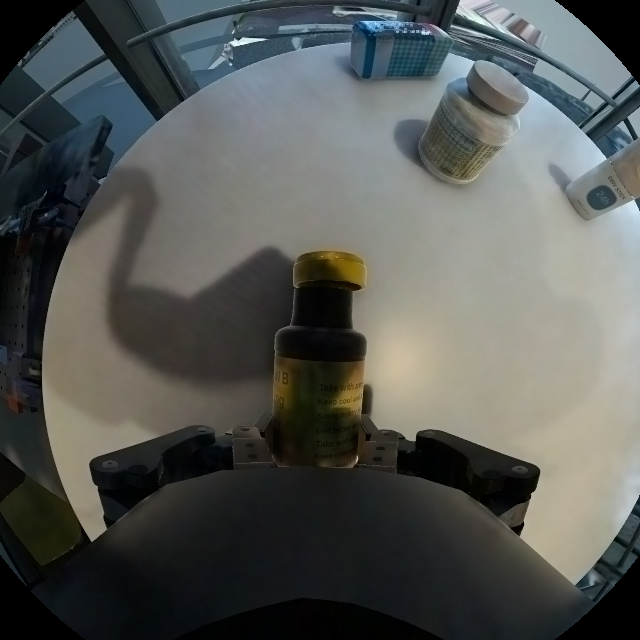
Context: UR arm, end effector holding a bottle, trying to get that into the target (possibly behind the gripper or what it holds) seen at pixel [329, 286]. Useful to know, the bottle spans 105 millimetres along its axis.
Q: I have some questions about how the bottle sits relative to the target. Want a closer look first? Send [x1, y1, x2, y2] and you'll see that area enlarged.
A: [180, 230, 480, 530]
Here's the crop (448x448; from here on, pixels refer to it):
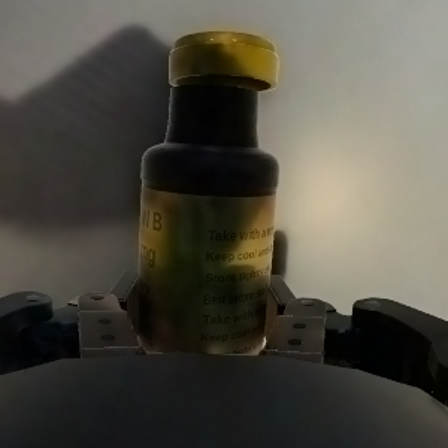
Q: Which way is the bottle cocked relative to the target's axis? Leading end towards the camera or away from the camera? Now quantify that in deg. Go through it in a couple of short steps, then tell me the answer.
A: If it were straight, the bottle would be seen about 81° from end-on
It's seen about 82° from end-on
Its back end leans 82 - 81 = 1° away from the camera, so its leading end points towards the camera
=> Towards, 1°
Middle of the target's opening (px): (223, 84)
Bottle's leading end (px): (214, 92)
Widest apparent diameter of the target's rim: 96 px
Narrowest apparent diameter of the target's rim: 18 px
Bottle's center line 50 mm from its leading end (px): (207, 229)
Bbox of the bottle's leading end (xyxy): [170, 84, 259, 98]
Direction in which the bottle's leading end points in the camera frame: [0.06, -1.00, 0.04]
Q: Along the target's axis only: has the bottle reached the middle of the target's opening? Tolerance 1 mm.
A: No
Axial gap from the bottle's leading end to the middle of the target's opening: 3.7 mm
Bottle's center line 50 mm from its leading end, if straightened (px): (209, 230)
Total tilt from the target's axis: 2°
